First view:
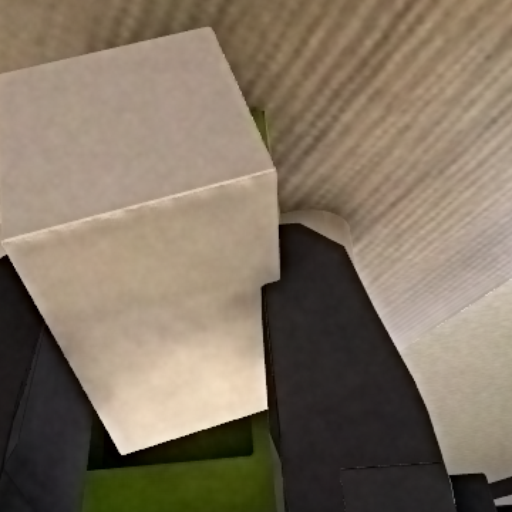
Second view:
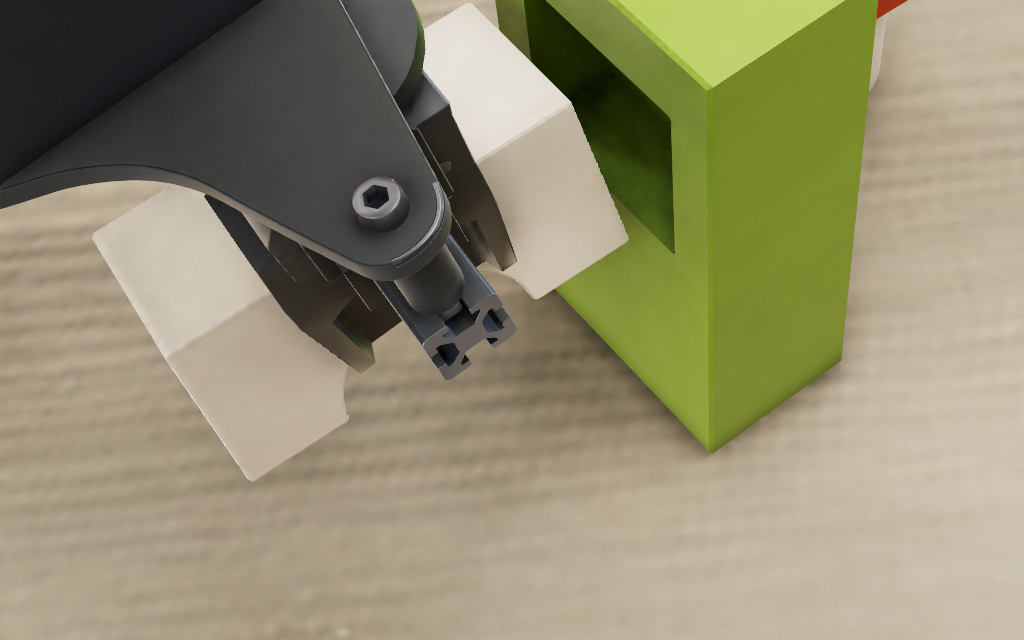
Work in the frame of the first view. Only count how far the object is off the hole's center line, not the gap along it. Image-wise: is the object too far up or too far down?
Too far up
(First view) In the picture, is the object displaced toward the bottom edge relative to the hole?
No
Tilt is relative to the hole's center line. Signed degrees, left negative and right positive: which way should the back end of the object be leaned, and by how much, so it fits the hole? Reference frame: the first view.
-5°
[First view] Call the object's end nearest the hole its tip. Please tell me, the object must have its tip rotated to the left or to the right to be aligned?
To the right.
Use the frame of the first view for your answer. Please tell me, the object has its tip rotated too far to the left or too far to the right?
Too far to the left.
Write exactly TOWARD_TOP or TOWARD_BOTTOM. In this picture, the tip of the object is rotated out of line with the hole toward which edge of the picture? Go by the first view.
TOWARD_BOTTOM
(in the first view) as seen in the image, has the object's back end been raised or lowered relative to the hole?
it's been raised.
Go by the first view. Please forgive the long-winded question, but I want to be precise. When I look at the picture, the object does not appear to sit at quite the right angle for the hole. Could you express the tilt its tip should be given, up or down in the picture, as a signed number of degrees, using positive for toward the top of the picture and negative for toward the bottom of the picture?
+7°
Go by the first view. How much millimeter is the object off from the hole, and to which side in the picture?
5.2 mm to the right
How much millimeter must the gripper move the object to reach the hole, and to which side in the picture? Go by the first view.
5.2 mm to the left
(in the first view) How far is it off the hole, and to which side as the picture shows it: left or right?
5.2 mm to the right
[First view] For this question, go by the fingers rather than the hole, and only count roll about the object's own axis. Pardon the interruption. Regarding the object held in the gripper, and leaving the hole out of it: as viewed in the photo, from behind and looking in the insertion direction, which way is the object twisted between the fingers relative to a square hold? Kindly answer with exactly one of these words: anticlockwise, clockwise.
anticlockwise
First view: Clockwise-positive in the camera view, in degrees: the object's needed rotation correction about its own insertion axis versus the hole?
14°
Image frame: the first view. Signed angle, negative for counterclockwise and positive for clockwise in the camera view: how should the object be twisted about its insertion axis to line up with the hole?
14°
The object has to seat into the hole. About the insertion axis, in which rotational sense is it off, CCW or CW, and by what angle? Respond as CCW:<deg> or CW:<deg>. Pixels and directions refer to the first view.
CCW:14
